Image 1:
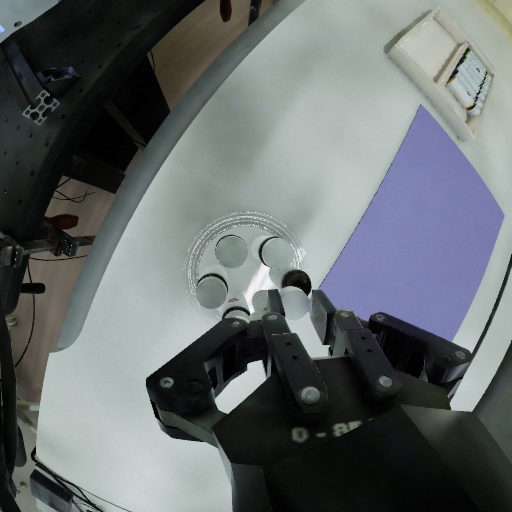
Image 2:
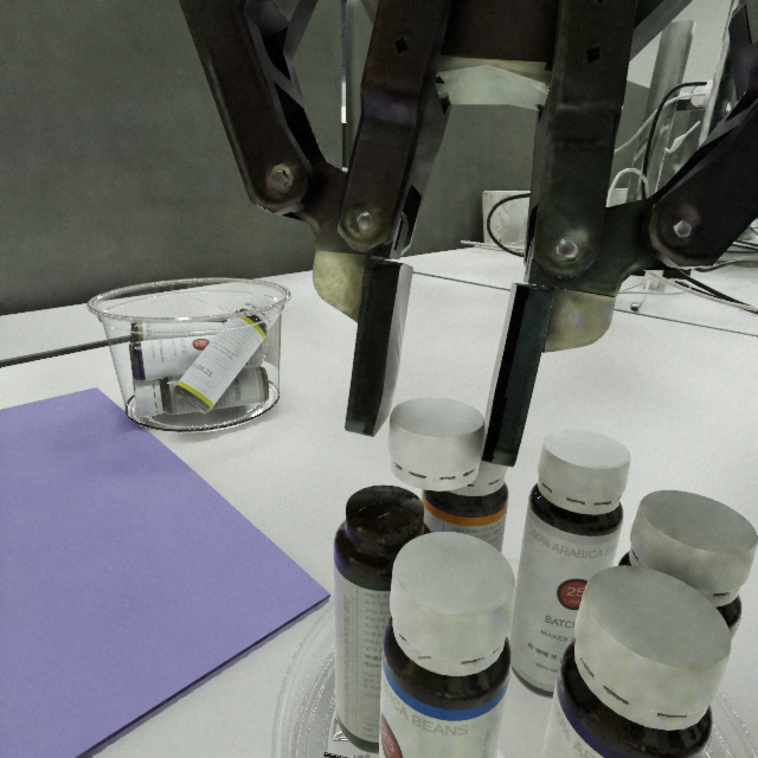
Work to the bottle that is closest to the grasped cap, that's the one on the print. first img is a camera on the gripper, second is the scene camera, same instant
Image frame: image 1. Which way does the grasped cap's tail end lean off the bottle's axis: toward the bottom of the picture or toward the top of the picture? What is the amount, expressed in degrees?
0°
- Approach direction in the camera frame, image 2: [-0.02, 0.93, 0.37]
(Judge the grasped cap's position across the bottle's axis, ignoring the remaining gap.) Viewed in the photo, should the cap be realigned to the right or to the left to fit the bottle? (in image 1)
Right
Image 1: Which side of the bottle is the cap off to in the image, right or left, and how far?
Left, 10 mm
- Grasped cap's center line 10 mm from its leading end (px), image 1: [293, 304]
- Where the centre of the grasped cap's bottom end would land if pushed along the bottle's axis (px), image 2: [431, 495]
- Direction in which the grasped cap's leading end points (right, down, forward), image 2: [-0.02, 0.93, 0.36]
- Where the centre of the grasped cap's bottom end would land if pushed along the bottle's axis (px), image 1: [286, 297]
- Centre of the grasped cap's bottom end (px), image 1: [289, 300]
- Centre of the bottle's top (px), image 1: [300, 287]
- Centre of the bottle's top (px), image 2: [385, 506]
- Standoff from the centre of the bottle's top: 8 mm
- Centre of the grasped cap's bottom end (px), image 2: [433, 466]
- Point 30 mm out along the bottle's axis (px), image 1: [313, 297]
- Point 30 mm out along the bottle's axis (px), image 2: [388, 387]
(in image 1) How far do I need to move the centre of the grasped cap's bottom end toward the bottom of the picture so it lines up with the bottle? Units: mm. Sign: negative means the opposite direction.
-7
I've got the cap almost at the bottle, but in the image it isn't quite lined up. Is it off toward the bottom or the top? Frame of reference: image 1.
bottom
